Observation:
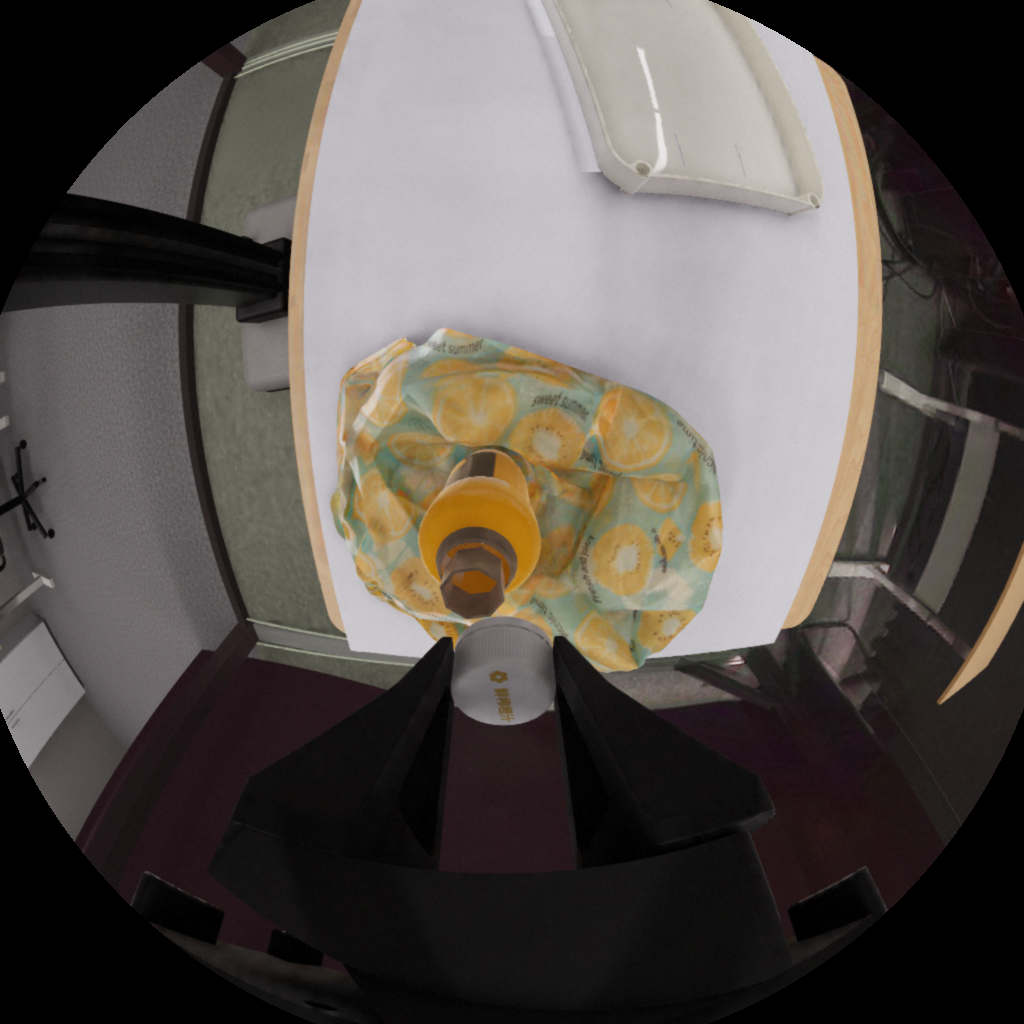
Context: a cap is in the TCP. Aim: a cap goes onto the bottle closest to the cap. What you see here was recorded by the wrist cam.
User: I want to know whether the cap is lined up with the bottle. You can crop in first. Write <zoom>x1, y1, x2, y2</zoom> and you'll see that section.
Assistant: <zoom>440, 540, 630, 730</zoom>
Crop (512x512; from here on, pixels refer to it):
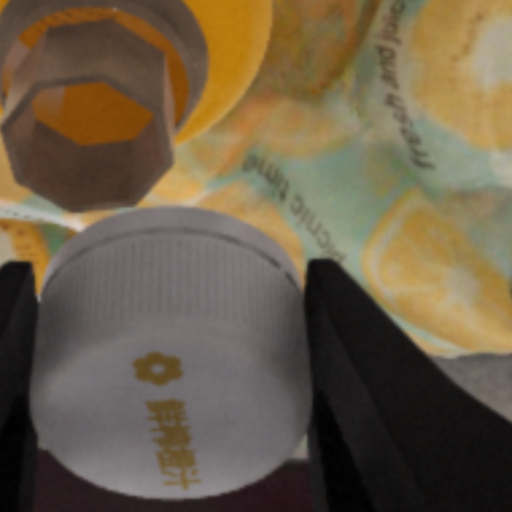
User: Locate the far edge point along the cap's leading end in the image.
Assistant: (162, 385)
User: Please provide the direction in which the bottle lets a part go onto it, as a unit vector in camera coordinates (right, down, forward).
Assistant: [-0.01, -0.39, 0.92]
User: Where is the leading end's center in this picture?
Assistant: (172, 302)
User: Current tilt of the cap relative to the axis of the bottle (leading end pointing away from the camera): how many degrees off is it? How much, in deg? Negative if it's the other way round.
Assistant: -1
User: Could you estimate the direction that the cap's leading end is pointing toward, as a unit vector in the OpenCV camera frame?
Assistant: [-0.01, -0.40, 0.92]
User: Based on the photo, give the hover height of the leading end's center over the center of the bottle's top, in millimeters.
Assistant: 32.1 mm
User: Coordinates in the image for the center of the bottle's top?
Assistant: (86, 146)
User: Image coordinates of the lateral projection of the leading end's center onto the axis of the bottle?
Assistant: (66, 299)
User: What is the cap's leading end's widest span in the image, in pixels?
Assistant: 262 px
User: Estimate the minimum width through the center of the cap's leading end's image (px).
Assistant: 181 px
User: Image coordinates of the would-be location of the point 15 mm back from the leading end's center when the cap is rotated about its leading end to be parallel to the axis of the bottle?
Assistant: (171, 396)
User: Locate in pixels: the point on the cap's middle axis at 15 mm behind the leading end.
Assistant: (170, 397)
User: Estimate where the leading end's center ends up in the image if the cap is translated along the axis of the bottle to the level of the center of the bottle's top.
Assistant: (173, 148)
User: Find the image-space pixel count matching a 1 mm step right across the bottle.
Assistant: 6.9
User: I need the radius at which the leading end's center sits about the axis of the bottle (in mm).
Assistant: 12.6 mm
